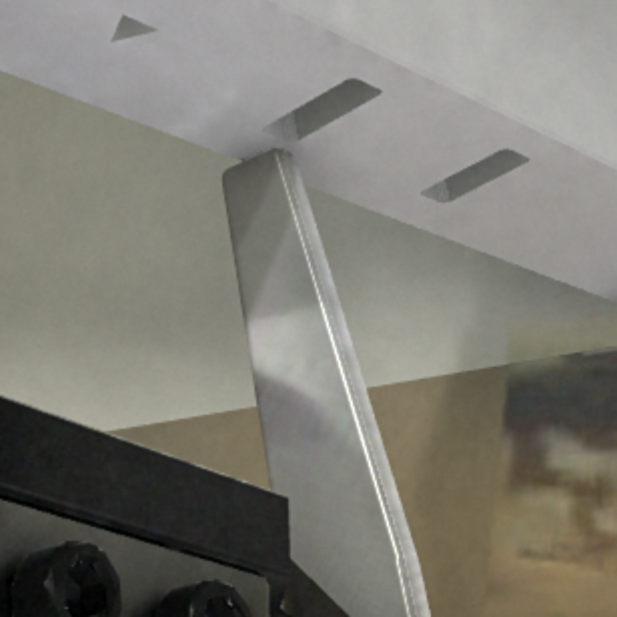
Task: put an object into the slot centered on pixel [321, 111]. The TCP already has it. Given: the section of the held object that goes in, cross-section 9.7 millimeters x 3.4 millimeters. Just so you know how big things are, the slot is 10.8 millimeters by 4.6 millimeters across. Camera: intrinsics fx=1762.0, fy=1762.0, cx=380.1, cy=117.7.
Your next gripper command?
Tilt the object's tail end 2° left and 3° away from the camera, pivoting on its leading end. Roll it 11° counterclockwise, as seen from its tail end. Shift the object 6.5 mm right and 7.5 mm towards the camera. Then guide it straight in.
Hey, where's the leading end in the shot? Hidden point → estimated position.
(257, 162)
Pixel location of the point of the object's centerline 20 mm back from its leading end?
(300, 359)
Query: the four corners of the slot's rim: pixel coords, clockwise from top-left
(259, 130), (352, 76), (385, 91), (293, 143)
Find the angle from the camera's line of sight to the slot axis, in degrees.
61
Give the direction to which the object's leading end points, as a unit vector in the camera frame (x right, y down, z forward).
[-0.22, -0.83, 0.51]
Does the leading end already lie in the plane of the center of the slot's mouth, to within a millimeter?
yes
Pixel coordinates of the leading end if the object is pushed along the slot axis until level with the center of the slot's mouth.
(257, 162)
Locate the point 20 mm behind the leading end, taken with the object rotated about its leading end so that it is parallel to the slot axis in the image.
(291, 366)
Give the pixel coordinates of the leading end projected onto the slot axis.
(321, 110)
